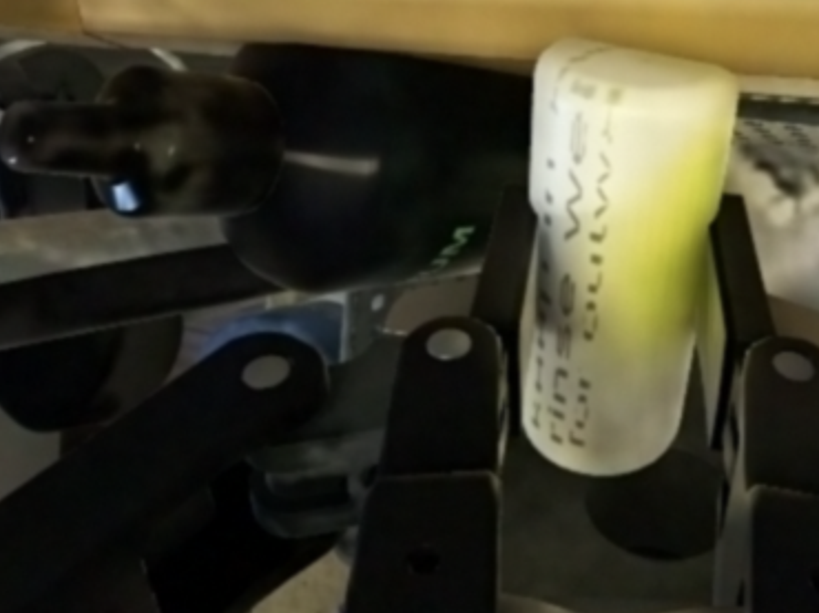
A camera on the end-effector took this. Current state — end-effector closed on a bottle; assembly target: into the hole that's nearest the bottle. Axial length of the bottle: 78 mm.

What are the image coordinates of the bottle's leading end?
(599, 421)

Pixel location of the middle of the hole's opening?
(660, 498)

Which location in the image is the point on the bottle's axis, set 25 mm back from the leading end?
(607, 324)

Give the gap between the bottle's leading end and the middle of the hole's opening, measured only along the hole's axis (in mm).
21.7

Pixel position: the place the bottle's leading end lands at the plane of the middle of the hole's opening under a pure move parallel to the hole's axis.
(592, 502)

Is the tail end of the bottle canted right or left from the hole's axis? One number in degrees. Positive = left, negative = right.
-1

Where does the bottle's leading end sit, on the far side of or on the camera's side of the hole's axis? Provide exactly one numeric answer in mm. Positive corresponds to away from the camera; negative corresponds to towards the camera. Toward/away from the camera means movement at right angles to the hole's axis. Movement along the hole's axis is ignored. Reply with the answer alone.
-3.5

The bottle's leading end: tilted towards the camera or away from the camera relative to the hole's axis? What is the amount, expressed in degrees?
6 degrees away

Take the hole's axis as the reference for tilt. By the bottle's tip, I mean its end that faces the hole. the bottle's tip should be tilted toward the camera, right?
yes
